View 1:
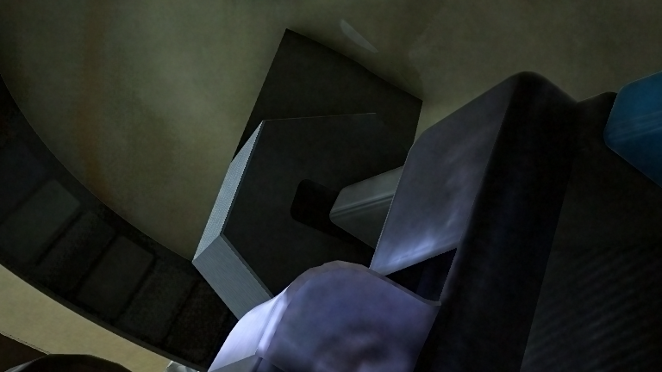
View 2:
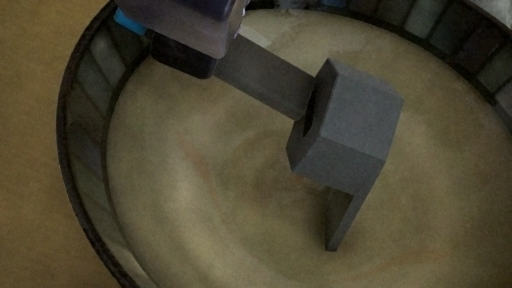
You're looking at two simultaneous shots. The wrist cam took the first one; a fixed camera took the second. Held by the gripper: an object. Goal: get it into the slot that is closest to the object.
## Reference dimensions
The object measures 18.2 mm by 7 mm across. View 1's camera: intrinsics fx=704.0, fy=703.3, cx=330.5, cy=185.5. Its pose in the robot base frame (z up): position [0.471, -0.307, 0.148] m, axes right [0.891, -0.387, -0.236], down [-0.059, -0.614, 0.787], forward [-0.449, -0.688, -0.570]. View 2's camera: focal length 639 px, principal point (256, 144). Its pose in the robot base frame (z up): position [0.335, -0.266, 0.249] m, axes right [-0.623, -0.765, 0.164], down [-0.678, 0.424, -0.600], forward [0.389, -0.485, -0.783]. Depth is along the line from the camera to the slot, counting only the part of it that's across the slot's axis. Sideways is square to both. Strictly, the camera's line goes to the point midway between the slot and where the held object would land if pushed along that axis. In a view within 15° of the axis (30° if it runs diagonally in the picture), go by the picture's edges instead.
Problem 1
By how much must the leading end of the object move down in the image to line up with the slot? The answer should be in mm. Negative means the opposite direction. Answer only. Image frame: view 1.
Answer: -4.4
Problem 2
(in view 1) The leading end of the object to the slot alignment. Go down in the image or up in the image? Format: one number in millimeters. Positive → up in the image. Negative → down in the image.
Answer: +4.4
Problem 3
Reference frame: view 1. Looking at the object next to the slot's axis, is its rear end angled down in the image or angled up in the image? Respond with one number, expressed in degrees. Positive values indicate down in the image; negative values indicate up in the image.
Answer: +8
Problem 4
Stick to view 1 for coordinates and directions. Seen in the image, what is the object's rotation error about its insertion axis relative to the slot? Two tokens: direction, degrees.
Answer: clockwise 7
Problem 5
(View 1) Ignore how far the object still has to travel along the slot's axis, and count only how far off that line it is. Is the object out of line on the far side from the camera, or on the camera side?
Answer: On the far side from the camera, 3.1 mm.
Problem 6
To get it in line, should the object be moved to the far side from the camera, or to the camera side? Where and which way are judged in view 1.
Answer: To the camera side, 3.1 mm.
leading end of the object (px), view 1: (375, 229)
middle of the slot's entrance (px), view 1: (344, 217)
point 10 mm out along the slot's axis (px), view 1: (368, 202)
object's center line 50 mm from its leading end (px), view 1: (588, 182)
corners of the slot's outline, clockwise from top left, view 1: (301, 176), (397, 218), (386, 258), (287, 217)
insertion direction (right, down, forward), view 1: [-0.36, 0.28, 0.89]
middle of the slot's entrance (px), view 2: (309, 113)
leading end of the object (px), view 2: (307, 100)
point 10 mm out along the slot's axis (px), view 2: (283, 103)
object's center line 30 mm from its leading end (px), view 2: (233, 58)
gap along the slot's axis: 1.8 mm
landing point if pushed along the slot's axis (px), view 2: (311, 101)
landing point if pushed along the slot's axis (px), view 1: (371, 231)
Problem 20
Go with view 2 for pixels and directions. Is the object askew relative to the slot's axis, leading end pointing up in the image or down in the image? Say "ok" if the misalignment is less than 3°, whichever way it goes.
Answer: down
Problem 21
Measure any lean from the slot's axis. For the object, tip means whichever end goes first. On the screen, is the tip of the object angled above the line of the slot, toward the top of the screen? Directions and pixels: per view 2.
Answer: No
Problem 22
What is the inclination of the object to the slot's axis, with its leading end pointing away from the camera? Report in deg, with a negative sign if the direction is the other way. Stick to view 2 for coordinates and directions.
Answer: +1
